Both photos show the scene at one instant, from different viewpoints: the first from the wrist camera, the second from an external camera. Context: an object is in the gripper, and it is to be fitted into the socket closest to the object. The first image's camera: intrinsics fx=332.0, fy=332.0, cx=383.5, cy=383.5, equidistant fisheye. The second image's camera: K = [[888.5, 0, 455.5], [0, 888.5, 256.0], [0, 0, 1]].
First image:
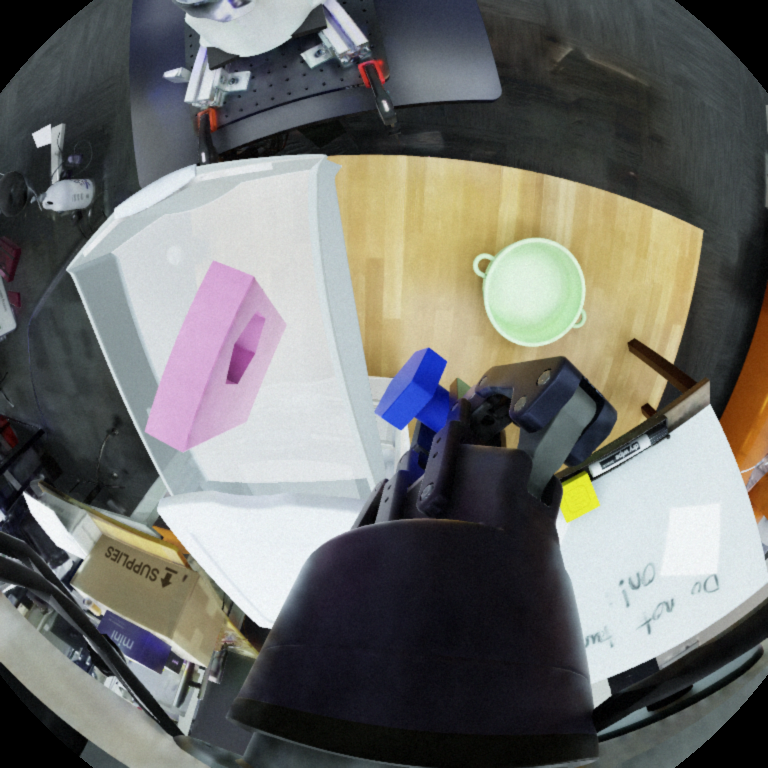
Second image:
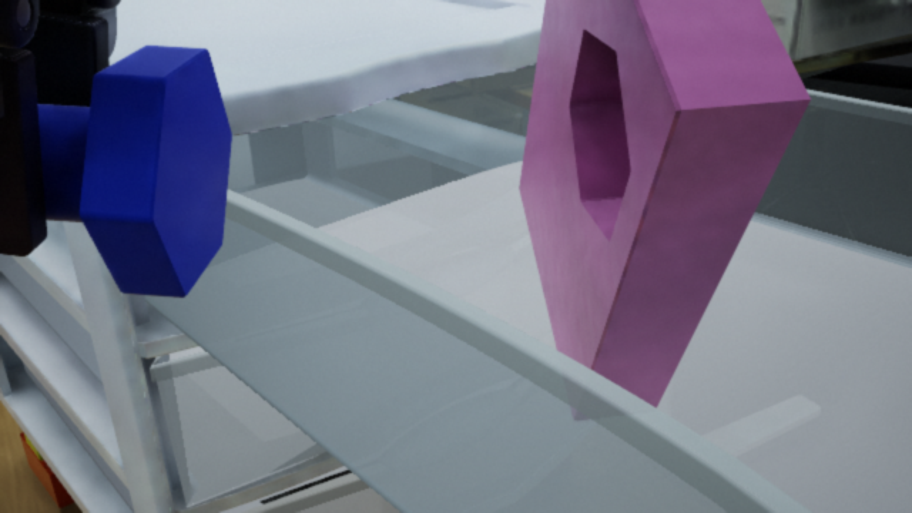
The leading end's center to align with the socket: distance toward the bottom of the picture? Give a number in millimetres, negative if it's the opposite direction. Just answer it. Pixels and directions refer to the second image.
-1
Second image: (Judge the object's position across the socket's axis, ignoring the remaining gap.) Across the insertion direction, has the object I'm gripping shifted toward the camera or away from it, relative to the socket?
It has shifted toward the camera.
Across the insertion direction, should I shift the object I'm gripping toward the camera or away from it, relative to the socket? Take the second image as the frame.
I should shift it away from the camera.
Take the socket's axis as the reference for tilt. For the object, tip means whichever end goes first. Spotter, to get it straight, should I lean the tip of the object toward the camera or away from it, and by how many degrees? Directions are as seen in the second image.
Away from the camera, 9°
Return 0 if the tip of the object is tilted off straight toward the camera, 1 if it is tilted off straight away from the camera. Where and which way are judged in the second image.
0
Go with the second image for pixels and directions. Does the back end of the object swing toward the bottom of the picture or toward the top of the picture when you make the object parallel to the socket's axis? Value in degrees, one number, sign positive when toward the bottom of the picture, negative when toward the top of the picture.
8
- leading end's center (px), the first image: [399, 381]
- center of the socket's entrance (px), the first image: [246, 349]
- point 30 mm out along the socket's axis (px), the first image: [291, 369]
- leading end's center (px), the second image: [197, 171]
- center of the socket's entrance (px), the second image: [596, 134]
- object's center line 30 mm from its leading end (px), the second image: [47, 162]
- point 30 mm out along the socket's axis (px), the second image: [470, 145]
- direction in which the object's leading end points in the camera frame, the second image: [1.00, 0.06, -0.02]
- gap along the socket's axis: 87 mm
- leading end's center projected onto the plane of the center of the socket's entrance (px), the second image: [629, 135]
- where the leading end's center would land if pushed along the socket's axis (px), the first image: [251, 317]
